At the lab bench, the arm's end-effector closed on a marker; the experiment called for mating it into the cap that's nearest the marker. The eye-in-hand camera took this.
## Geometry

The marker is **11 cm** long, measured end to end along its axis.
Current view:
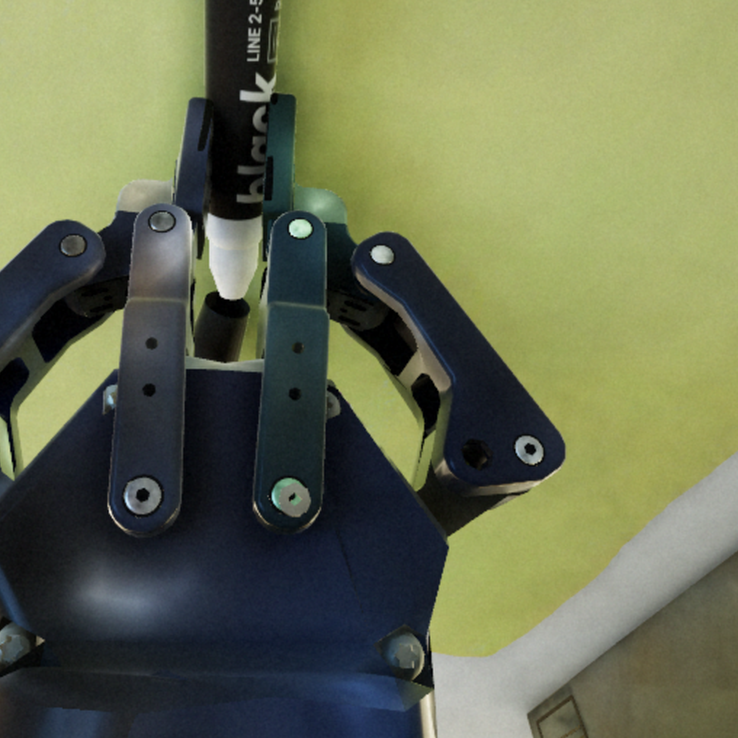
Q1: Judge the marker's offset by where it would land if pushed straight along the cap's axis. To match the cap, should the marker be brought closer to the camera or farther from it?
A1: Farther

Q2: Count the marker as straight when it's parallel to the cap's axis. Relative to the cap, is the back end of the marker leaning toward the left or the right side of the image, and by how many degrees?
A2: Toward the left side, 13 degrees

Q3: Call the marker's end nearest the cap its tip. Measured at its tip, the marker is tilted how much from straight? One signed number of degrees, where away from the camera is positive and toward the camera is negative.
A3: +3°

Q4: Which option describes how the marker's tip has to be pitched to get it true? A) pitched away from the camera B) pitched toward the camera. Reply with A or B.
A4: B

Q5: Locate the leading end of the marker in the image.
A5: [232, 292]

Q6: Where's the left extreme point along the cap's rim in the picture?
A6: [205, 297]

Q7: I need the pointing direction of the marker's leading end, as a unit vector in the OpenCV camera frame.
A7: [-0.06, 0.82, 0.57]

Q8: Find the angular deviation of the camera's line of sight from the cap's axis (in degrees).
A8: 58 degrees

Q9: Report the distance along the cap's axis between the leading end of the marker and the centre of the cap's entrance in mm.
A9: 6.0 mm

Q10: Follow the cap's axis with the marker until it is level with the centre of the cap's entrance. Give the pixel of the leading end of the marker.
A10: [227, 308]

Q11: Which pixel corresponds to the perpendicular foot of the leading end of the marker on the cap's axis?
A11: [232, 289]
